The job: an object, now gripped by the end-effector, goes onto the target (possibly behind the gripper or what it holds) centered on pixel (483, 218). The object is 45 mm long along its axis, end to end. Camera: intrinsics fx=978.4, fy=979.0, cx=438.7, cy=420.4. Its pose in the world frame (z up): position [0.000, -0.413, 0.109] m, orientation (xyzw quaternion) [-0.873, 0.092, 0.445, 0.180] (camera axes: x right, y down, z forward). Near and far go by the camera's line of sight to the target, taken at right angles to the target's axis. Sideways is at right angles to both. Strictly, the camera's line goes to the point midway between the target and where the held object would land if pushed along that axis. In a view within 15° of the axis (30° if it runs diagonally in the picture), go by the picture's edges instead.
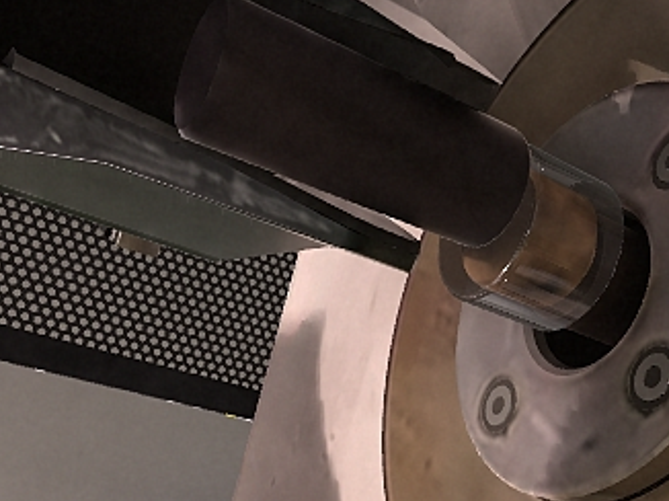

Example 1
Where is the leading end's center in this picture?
(493, 189)

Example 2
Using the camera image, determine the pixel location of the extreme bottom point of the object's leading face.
(468, 247)

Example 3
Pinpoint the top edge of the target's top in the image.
(517, 139)

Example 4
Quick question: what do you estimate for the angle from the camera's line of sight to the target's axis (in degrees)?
59°

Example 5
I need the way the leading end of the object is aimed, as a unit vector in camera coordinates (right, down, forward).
[0.82, 0.21, 0.53]

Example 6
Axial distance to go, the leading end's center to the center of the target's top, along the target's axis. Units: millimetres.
0.6 mm

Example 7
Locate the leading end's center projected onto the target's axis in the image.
(480, 217)

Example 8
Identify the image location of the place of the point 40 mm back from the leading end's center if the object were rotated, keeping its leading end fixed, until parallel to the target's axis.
(239, 72)

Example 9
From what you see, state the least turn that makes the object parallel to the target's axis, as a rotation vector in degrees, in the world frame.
[-1, 1, 0]

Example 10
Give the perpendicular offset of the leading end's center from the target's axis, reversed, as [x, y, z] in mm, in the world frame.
[-3.1, -3.0, 0.0]

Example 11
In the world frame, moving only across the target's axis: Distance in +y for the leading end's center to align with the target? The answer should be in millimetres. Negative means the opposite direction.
-3.0

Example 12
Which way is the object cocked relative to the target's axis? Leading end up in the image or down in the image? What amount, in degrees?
Up, 1°

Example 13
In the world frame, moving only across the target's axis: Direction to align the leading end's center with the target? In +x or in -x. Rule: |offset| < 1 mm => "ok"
-x

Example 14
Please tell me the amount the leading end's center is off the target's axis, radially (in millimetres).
4.4 mm
